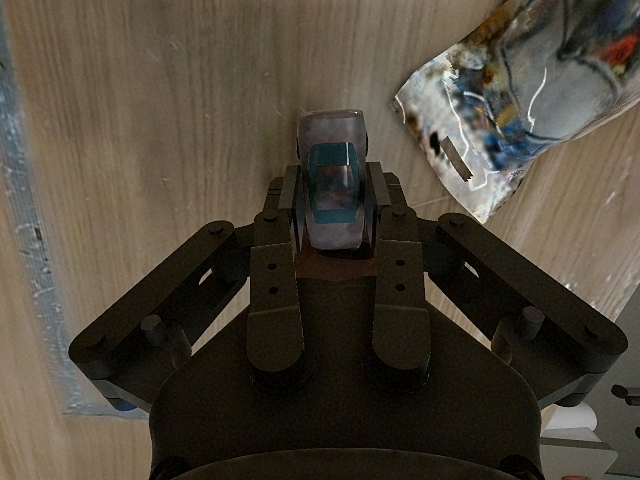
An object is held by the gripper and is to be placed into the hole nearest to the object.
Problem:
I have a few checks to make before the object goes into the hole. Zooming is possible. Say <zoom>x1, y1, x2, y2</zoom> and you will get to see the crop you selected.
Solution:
<zoom>190, 50, 410, 270</zoom>
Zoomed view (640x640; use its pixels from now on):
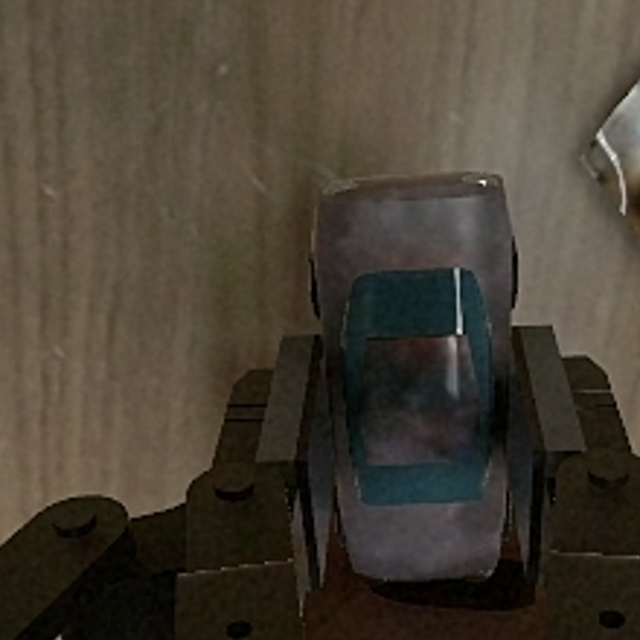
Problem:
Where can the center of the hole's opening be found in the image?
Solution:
(452, 580)
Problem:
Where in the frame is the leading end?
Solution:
(425, 577)
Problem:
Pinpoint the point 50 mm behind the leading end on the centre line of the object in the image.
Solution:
(415, 325)
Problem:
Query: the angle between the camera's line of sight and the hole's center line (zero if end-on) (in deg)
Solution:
48 deg
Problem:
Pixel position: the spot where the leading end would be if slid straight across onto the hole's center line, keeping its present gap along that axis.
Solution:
(453, 574)
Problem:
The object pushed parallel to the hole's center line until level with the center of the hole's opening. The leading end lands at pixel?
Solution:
(424, 584)
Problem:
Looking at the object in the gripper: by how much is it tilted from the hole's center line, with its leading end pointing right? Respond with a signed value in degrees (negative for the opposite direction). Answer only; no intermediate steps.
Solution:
9
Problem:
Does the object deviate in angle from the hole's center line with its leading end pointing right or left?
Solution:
Right
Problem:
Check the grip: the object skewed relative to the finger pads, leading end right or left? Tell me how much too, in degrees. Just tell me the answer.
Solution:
0 deg
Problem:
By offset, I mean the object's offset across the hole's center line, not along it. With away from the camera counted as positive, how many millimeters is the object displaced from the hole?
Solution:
-2.3 mm
